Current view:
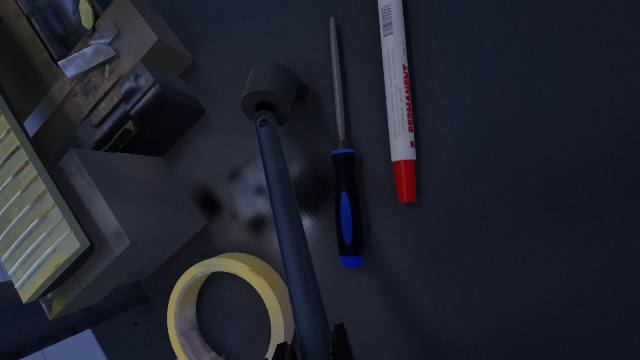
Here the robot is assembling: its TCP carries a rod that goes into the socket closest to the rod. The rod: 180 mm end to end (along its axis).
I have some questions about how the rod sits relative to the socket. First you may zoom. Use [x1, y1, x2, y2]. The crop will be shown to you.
[210, 90, 310, 190]
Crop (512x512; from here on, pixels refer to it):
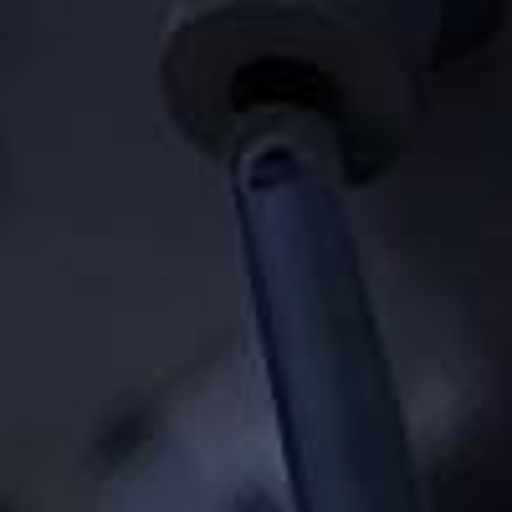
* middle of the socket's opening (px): (288, 102)
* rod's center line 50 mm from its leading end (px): (345, 442)
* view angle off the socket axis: 46°
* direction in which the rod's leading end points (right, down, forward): [-0.25, -0.77, 0.59]
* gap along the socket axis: 6.9 mm
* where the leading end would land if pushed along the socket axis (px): (286, 107)
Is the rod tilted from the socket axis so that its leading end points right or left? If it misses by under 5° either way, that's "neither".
left
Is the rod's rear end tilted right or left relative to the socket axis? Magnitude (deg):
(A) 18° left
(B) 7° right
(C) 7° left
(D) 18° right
D
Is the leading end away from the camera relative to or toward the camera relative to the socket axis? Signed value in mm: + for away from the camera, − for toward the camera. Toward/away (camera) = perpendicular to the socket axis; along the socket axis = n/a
+1.0
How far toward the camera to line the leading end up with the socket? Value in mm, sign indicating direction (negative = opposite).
+1.0
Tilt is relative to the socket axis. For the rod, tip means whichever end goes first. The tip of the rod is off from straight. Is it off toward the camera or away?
away
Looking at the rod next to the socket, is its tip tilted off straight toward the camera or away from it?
Its tip is tilted off away from the camera.
